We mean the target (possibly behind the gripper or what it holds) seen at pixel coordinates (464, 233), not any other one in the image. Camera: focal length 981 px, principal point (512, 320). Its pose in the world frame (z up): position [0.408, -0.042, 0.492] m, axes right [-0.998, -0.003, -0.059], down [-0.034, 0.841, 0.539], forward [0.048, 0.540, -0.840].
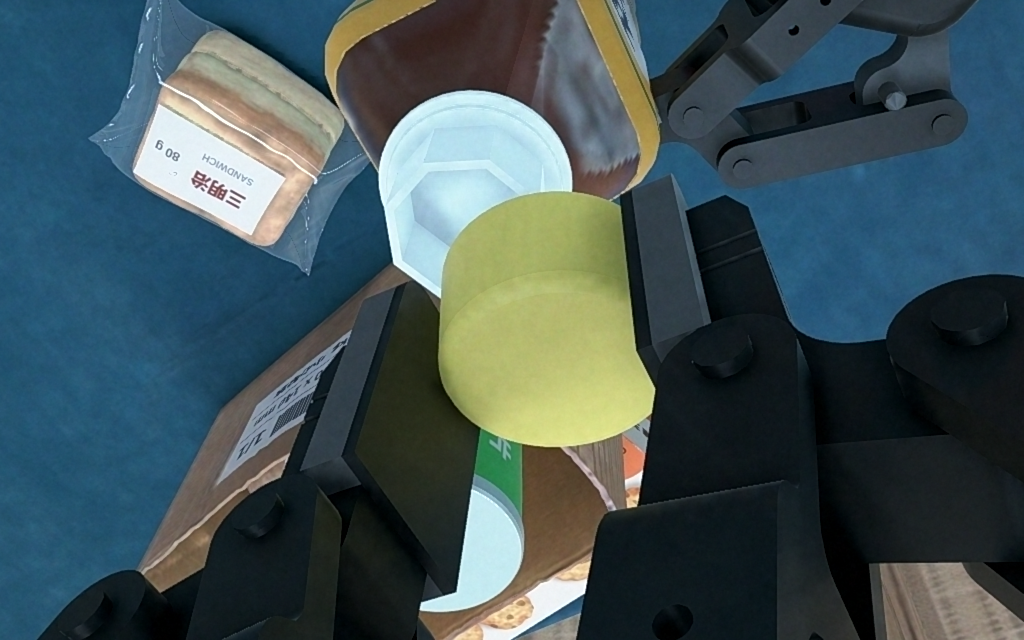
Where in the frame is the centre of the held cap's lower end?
(554, 282)

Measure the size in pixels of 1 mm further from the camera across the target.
5.7

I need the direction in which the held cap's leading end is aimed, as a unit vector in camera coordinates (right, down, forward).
[-0.01, -0.67, 0.74]

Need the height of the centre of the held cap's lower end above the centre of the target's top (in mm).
17.3

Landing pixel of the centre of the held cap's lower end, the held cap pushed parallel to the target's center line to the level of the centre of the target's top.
(556, 225)

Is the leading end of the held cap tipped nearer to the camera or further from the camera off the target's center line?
Nearer

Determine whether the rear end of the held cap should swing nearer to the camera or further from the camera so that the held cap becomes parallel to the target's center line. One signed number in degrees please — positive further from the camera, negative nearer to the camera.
-9

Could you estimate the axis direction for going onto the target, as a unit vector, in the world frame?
[0.00, 0.00, -1.00]

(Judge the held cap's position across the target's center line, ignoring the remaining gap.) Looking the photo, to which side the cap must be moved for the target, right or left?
Left

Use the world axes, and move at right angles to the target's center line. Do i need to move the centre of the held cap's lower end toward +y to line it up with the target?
Yes

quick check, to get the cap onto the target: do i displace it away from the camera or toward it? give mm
away from the camera, 3.4 mm

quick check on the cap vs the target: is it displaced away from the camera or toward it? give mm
toward the camera, 3.4 mm

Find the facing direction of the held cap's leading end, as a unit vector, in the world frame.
[0.07, -0.17, -0.98]

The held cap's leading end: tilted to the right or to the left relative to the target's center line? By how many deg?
5° left

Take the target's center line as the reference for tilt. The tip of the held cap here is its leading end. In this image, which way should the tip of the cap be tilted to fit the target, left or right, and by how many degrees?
Right, 5 degrees
